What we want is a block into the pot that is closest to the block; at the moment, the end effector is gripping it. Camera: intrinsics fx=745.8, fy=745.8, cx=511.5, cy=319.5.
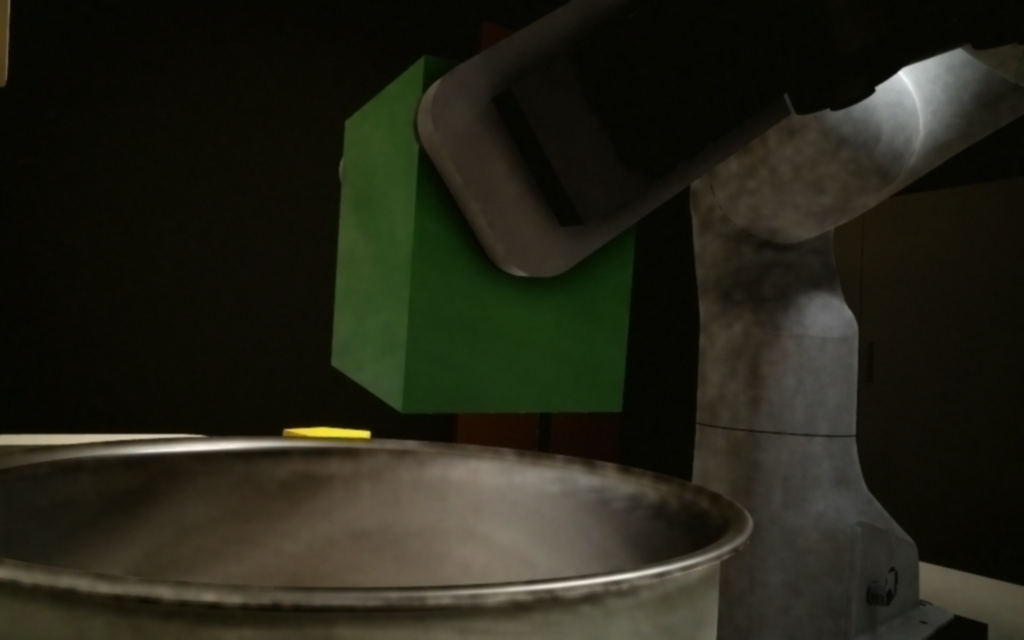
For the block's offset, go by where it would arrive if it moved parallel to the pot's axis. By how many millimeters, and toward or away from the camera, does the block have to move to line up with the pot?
25.5 mm away from the camera.
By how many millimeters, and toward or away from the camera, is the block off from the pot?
25.5 mm toward the camera.
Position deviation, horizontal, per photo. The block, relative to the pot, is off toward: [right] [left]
Right
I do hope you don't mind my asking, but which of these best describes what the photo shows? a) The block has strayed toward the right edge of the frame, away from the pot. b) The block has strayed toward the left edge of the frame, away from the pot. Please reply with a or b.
a
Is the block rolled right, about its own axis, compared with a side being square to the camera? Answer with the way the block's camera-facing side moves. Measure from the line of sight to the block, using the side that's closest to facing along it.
yes
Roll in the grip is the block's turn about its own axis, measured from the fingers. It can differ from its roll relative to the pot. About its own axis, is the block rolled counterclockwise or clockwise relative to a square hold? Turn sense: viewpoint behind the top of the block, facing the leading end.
counterclockwise
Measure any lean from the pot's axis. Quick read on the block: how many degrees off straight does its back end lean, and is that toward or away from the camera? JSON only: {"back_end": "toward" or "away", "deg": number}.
{"back_end": "toward", "deg": 6}
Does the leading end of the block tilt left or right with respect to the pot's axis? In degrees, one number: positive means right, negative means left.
0
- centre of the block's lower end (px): [458, 385]
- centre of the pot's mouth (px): [358, 477]
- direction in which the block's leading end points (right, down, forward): [-0.07, 1.00, 0.05]
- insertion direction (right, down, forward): [-0.06, 1.00, -0.06]
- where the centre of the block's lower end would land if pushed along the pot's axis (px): [450, 511]
